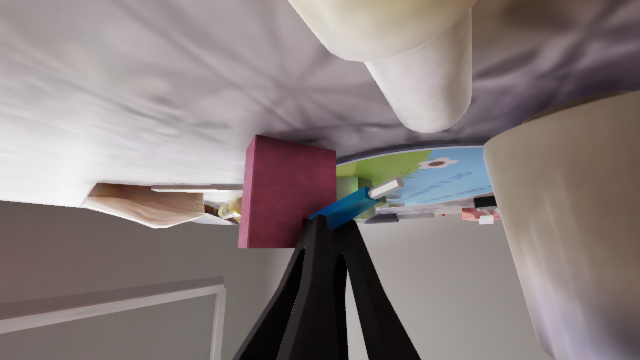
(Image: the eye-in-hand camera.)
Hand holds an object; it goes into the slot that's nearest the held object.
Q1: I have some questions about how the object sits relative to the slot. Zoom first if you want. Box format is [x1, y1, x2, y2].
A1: [290, 170, 390, 270]
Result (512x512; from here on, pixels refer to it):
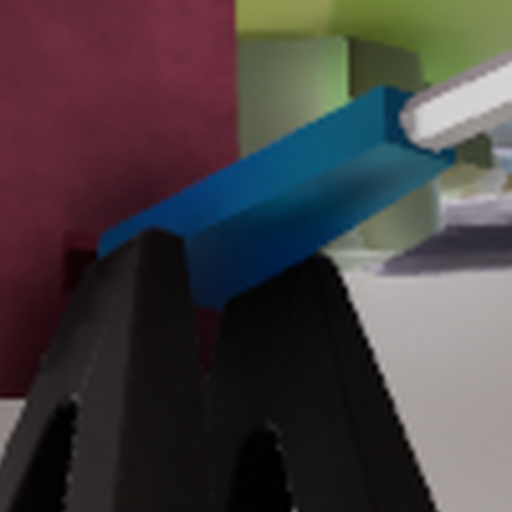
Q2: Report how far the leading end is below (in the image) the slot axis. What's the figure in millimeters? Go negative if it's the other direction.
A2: +1.4
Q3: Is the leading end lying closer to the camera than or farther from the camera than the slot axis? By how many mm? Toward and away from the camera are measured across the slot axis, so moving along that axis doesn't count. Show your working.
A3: Leading end at (157, 275), slot at (129, 265)
Gap along the axis ≈ 0.8 mm
Pushed straight in, it lands at (153, 275)
Its miss has a component of 21.5 px farther from the camera
Scale that way ≈ 8.92 px/mm
Offset = 21.5 / 8.92 = 2.4 mm
Final answer: farther, 2.4 mm
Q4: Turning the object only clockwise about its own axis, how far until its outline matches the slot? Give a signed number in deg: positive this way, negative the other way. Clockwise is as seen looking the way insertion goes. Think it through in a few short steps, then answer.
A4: Across its leading end, its midline runs from (155, 298) to (159, 252)
Matched to the slot, that would run from (159, 299) to (154, 251)
So it's rolled about 12° clockwise
Final answer: -12
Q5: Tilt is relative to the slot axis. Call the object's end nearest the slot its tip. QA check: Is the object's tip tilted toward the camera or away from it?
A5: The tip is tilted 5° toward the camera.
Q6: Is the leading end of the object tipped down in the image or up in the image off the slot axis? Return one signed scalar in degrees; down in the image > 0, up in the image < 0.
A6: +12
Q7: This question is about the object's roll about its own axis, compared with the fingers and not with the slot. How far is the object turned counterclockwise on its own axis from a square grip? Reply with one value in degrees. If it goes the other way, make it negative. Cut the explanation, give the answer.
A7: +1
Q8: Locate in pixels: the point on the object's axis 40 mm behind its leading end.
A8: (428, 125)
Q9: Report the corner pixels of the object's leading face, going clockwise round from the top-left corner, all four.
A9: (100, 234), (215, 269), (212, 314), (95, 281)
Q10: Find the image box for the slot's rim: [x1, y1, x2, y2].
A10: [62, 231, 193, 297]
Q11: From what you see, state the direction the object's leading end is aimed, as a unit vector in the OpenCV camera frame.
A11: [-0.50, 0.42, 0.76]
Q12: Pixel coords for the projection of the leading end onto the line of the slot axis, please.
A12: (133, 264)
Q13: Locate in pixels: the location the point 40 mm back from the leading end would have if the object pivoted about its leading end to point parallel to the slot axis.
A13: (421, 237)
